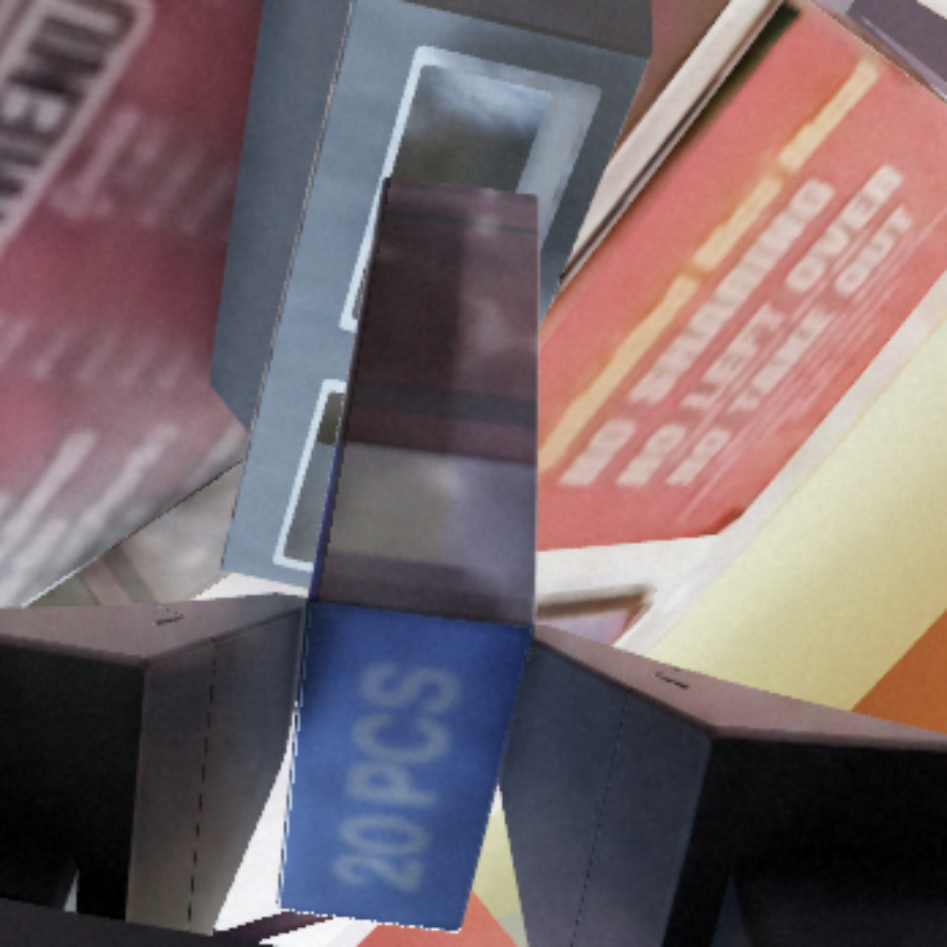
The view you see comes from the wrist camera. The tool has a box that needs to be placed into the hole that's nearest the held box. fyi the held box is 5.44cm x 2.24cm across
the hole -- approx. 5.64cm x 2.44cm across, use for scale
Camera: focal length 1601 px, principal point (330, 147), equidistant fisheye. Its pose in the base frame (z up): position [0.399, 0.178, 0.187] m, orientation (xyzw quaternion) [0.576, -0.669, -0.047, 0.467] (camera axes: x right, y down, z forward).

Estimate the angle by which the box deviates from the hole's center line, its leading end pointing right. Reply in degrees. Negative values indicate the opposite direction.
-1

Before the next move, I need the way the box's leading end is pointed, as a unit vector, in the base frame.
[-0.25, -0.66, -0.71]

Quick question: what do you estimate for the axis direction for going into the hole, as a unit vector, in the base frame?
[0.00, -0.69, -0.73]

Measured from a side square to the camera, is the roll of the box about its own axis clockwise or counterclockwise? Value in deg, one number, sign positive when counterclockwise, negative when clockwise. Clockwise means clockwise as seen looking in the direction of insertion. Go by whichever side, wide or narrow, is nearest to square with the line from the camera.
-2

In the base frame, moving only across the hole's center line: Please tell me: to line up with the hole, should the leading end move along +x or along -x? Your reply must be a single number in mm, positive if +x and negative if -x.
+8.7

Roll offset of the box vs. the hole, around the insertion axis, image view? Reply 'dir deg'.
ccw 7

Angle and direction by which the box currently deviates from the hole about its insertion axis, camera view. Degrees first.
7° counterclockwise

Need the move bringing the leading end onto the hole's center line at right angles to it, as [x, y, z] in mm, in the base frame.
[8.7, -0.2, 0.2]

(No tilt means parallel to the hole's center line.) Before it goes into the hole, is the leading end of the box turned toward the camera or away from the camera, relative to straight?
away

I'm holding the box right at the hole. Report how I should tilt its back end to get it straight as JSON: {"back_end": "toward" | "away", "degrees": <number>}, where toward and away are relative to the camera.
{"back_end": "away", "degrees": 14}

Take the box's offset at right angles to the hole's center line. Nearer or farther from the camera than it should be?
farther

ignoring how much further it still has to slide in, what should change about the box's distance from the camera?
make it closer

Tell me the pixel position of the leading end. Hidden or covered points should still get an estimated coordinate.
(439, 342)

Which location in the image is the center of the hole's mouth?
(460, 218)

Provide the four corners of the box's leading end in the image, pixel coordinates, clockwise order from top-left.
(382, 174), (540, 194), (488, 490), (348, 472)

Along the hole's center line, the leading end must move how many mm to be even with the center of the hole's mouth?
18.0 mm

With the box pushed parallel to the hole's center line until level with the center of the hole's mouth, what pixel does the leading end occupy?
(450, 256)

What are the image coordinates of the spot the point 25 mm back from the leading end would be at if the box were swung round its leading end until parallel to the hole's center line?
(421, 476)
